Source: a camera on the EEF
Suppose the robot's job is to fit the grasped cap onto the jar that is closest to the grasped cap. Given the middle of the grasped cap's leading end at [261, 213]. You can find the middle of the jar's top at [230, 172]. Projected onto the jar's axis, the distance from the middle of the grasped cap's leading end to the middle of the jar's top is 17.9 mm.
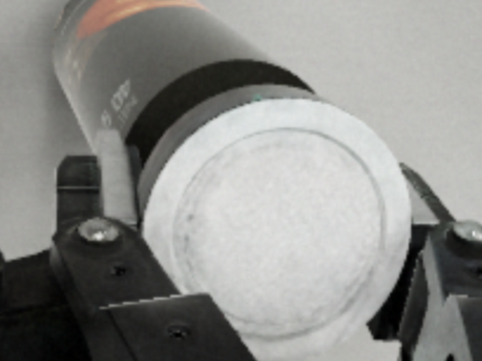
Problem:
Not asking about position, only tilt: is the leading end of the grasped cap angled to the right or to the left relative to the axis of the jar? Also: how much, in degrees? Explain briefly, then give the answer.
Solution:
Leading end at [261, 213]
10 mm back along its center line: [277, 232]
If it were straight, that would be at [283, 241]
The difference has a component of 7.5 px to the left
At about 6.38 px/mm, that's 7.5 / 6.38 = 1.2 mm
Its back end leans asin(1.2 / 10) = 7° that way, so its leading end points to the right
Answer: Right, 7°

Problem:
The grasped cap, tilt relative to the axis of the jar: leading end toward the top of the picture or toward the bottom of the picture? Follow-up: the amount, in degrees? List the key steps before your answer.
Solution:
Leading end at [261, 213]
10 mm back along its center line: [277, 232]
If it were straight, that would be at [283, 241]
The difference has a component of 8.5 px toward the top of the picture
At about 6.22 px/mm, that's 8.5 / 6.22 = 1.4 mm
Its back end leans asin(1.4 / 10) = 8° that way, so its leading end points toward the bottom of the picture
Answer: Down, 8°

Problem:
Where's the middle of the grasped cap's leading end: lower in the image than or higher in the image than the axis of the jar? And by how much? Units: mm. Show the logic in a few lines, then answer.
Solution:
Leading end at [261, 213], jar at [230, 172]
Gap along the axis ≈ 17.9 mm
Pushed straight on, it lands at [228, 170]
Its miss has a component of 1.6 px toward the top of the picture
Scale that way ≈ 5.4 px/mm
Offset = 1.6 / 5.4 = 0.3 mm
Answer: Higher, 0.3 mm

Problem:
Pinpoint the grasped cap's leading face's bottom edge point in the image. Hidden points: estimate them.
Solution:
[252, 332]

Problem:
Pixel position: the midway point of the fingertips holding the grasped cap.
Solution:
[227, 176]

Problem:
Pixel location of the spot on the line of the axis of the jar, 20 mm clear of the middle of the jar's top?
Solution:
[269, 220]

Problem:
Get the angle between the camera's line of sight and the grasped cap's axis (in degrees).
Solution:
21°
